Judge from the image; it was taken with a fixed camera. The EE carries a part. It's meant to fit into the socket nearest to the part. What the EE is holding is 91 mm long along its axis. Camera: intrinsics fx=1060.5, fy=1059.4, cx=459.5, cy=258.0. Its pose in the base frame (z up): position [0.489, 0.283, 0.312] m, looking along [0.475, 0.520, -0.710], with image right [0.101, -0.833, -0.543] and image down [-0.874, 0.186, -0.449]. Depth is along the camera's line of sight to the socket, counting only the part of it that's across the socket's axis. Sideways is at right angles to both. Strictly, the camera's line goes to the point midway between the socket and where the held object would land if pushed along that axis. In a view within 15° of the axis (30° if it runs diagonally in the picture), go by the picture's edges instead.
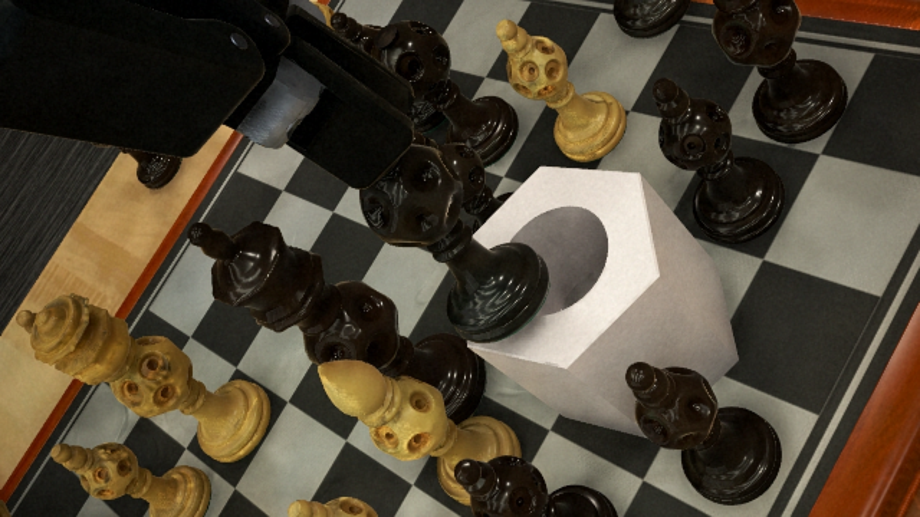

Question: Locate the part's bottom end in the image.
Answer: (503, 300)
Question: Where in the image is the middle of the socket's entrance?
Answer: (551, 259)
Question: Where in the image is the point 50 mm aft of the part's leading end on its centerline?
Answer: (400, 185)
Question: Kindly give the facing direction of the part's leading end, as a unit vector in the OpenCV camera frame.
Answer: [0.56, 0.61, 0.56]
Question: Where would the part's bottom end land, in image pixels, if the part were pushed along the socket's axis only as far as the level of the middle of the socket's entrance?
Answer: (512, 307)
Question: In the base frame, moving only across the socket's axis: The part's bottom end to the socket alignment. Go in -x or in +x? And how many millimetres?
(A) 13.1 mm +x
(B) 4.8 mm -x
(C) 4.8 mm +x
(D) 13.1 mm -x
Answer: A
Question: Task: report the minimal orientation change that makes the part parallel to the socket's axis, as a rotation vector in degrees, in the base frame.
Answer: [4, -12, 0]
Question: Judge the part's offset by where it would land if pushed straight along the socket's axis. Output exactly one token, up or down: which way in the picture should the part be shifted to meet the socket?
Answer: up
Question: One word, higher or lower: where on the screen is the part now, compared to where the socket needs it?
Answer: lower
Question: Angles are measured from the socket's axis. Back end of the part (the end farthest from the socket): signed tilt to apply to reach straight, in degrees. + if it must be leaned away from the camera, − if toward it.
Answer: -11°
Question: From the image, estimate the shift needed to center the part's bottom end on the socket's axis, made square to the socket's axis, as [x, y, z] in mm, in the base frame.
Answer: [13.1, -11.9, 0.0]
